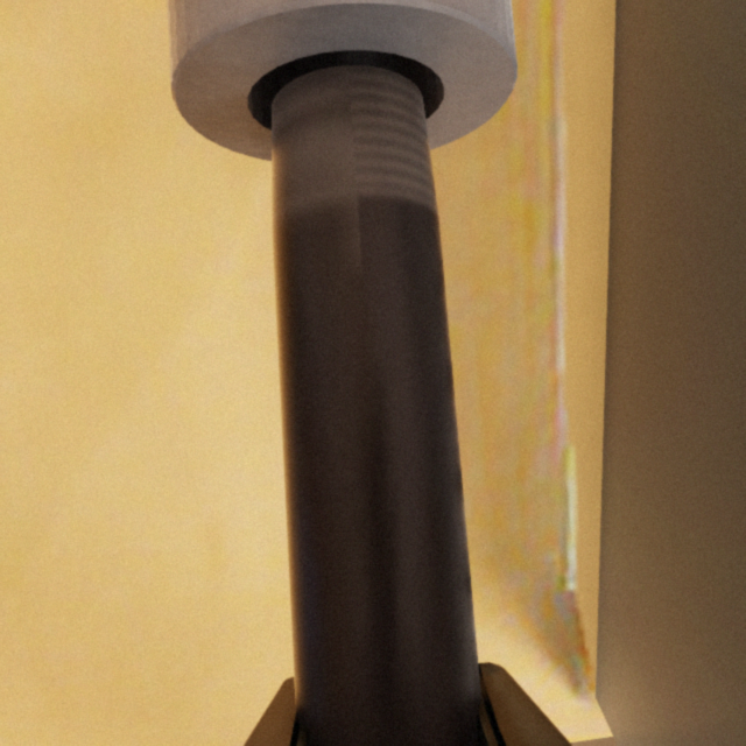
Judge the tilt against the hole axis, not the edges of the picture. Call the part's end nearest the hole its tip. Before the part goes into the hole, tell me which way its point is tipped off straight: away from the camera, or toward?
Away
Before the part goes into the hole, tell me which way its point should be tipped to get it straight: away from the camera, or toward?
Toward
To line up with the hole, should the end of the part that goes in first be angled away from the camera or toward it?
toward
